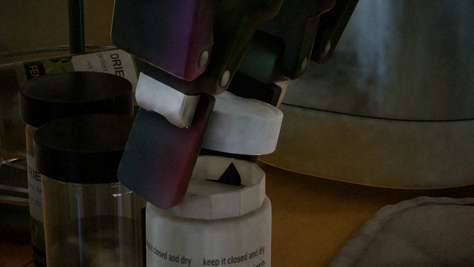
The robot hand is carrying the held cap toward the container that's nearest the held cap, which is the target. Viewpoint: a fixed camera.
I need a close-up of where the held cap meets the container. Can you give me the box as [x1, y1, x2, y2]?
[100, 27, 340, 267]
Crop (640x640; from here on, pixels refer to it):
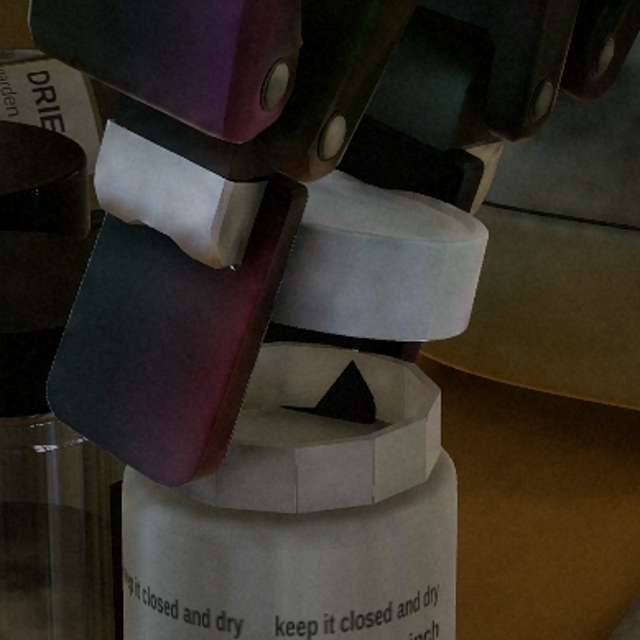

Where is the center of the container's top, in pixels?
(289, 392)

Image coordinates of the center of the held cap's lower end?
(294, 289)

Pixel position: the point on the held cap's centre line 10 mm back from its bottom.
(312, 207)

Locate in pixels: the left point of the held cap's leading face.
(120, 253)

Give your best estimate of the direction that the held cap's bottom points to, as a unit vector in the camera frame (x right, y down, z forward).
[-0.21, 0.96, 0.19]

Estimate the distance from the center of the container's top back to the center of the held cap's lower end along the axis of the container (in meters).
0.0131 m

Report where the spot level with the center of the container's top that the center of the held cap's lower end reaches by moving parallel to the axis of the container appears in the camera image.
(295, 394)

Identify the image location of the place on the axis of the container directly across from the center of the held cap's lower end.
(289, 288)

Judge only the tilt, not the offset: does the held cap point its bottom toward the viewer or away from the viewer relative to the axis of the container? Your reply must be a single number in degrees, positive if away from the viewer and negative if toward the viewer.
-7

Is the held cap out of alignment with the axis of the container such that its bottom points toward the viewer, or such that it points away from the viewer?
toward
